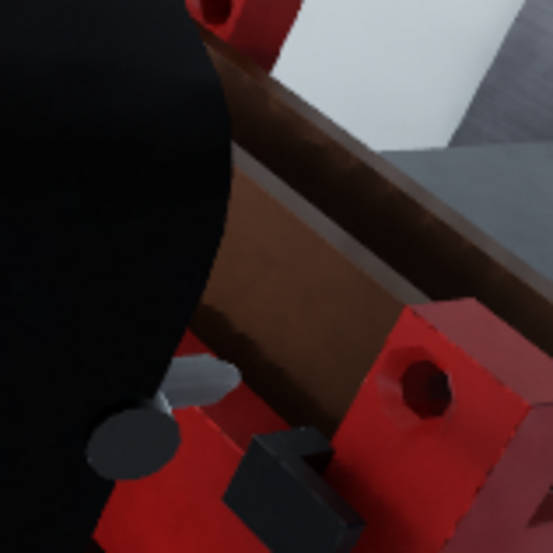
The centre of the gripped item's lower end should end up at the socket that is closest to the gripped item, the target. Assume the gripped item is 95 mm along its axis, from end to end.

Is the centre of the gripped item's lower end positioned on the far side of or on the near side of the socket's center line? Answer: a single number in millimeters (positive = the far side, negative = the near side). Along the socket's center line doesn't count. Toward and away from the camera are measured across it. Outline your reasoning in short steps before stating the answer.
Leading end at [235, 375], socket at [415, 391]
Gap along the axis ≈ 28.2 mm
Pushed straight in, it lands at [392, 353]
Its miss has a component of 13.8 px to the far side
Scale that way ≈ 6.46 px/mm
Offset = 13.8 / 6.46 = 2.1 mm
So: 2.1
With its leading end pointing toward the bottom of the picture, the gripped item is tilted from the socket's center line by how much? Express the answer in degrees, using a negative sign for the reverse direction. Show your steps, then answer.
Leading end at [235, 375]
10 mm back along its center line: [173, 383]
If it were straight, that would be at [174, 384]
The difference has a component of 1.0 px toward the top of the picture
At about 8.5 px/mm, that's 1.0 / 8.5 = 0.1 mm
Its back end leans asin(0.1 / 10) = 1° that way, so its leading end points toward the bottom of the picture
So: 1
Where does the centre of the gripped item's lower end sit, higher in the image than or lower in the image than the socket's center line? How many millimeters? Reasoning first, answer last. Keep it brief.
Leading end at [235, 375], socket at [415, 391]
Gap along the axis ≈ 28.2 mm
Pushed straight in, it lands at [392, 353]
Its miss has a component of 40.7 px toward the top of the picture
Scale that way ≈ 7.88 px/mm
Offset = 40.7 / 7.88 = 5.2 mm
So: higher, 5.2 mm
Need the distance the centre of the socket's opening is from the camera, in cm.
23.3 cm
